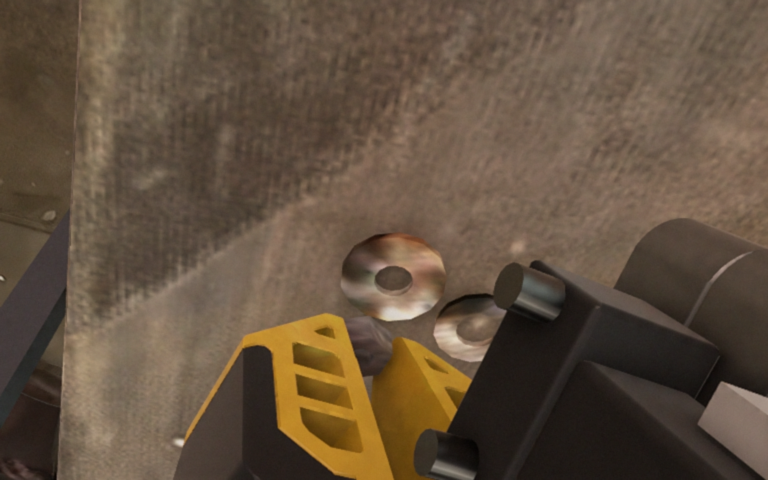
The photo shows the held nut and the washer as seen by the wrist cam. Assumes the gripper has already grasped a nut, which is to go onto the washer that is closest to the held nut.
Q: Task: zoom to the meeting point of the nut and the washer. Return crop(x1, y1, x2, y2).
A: crop(160, 160, 430, 430)
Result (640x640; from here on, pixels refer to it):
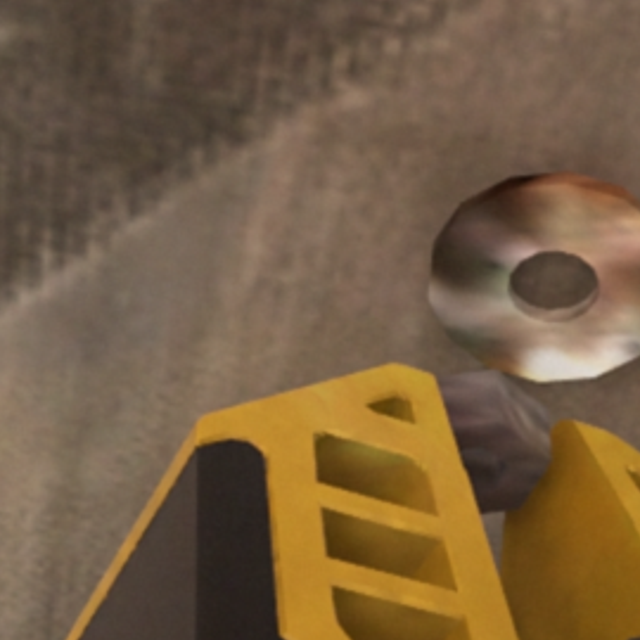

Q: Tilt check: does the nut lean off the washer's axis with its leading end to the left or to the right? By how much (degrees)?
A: left, 3°

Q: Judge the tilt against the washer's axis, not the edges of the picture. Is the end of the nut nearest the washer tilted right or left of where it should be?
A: left

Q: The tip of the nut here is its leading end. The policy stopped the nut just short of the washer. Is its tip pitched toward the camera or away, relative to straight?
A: Its tip is pitched toward the camera.

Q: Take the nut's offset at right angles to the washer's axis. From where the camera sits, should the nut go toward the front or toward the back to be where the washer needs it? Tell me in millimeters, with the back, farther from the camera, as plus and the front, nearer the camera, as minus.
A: -1 mm

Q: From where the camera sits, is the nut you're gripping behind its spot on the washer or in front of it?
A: Behind

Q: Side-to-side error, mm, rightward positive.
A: -10 mm

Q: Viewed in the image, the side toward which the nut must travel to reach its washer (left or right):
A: Right

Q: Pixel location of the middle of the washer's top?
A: (553, 287)

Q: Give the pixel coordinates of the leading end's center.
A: (466, 420)

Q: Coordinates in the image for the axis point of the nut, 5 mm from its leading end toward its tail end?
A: (467, 457)

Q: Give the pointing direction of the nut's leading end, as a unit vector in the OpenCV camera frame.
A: [-0.05, -0.68, 0.74]

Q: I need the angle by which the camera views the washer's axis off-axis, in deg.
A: 40°

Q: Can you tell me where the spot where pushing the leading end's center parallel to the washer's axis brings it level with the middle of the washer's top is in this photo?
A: (472, 293)

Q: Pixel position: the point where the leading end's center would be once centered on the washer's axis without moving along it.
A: (556, 413)
